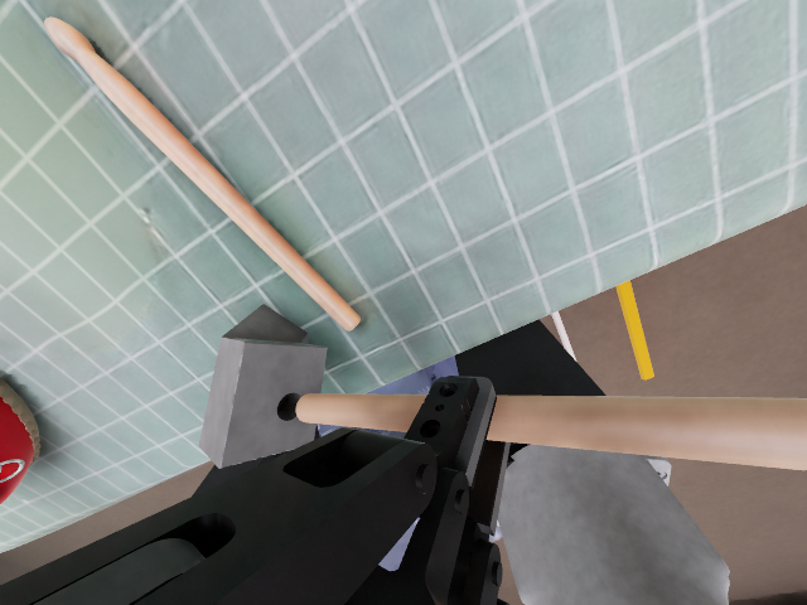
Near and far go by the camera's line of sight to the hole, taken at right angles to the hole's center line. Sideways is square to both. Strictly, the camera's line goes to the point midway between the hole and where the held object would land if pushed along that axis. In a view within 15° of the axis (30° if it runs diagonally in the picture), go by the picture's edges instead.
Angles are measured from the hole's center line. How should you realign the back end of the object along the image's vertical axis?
Tilt it down

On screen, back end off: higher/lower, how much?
Higher, 11.6°

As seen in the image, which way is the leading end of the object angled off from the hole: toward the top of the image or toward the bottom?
bottom

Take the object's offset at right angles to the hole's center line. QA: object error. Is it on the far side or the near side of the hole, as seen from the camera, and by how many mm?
Near side, 2.3 mm

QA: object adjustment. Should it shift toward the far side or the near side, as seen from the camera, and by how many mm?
Far side, 2.3 mm

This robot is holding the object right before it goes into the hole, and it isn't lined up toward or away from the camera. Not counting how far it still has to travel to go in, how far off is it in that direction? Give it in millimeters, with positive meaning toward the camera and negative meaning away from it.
+2.3 mm

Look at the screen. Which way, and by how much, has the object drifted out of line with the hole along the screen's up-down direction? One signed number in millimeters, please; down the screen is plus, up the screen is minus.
-2.7 mm

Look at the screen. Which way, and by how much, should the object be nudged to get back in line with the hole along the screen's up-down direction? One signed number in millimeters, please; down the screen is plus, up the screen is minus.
+2.7 mm

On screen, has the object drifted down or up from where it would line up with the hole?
Up
